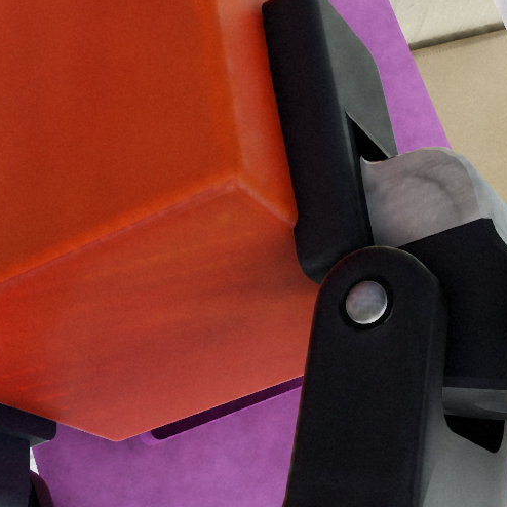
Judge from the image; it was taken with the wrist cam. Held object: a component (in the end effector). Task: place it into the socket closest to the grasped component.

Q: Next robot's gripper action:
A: Tilt the component's back end 33.1° right and 12.1° toward the bottom of the picture, pivoting on its leading end. Twist it 7.0° counterclockwise, as seen from its back end. Shift the component 0.8 mm right and 2.1 mm toward the top of the picture. Then guide it straight in.

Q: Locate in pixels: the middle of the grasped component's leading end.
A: (243, 233)

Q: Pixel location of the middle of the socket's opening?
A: (244, 242)

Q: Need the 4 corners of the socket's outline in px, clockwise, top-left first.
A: (53, 151), (331, 62), (440, 336), (143, 448)

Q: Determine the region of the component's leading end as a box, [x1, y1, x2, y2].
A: [105, 40, 432, 445]

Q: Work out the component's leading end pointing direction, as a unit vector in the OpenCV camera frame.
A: [0.49, 0.45, 0.75]

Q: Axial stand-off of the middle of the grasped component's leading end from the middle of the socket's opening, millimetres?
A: Can't tell exactly from nearly end-on: roughly 14 to 32 mm. A look from the side would settle it.

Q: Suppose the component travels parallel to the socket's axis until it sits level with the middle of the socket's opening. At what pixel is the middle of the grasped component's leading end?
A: (239, 254)

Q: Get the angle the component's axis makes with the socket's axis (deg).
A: 35.8°
